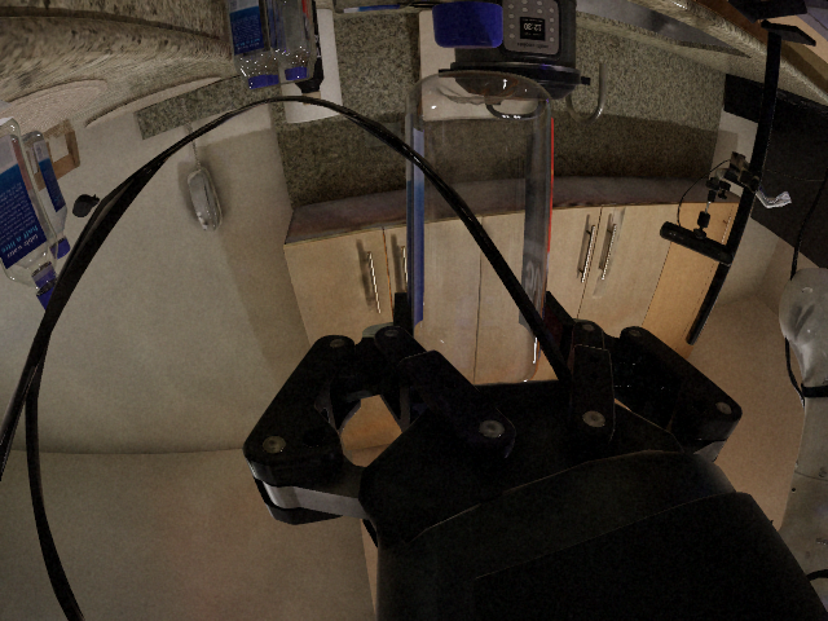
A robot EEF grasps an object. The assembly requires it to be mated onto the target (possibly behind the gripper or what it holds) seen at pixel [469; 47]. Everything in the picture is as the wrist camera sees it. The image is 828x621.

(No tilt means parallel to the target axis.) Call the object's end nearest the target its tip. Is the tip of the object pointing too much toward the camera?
No
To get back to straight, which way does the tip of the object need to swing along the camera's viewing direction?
Toward the camera
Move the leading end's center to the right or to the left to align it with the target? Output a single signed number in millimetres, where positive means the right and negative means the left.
-3.1
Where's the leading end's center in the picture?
[477, 86]
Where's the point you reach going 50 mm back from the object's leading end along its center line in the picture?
[477, 194]
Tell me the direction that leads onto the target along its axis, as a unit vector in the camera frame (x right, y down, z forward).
[-0.06, -0.78, -0.62]
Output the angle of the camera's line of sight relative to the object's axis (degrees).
72.7°
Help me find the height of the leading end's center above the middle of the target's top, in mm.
18.6 mm
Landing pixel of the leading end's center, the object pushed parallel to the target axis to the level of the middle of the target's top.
[476, 46]
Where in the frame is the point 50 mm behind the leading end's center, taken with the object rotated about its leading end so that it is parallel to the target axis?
[477, 188]
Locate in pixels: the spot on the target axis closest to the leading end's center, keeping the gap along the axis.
[470, 85]
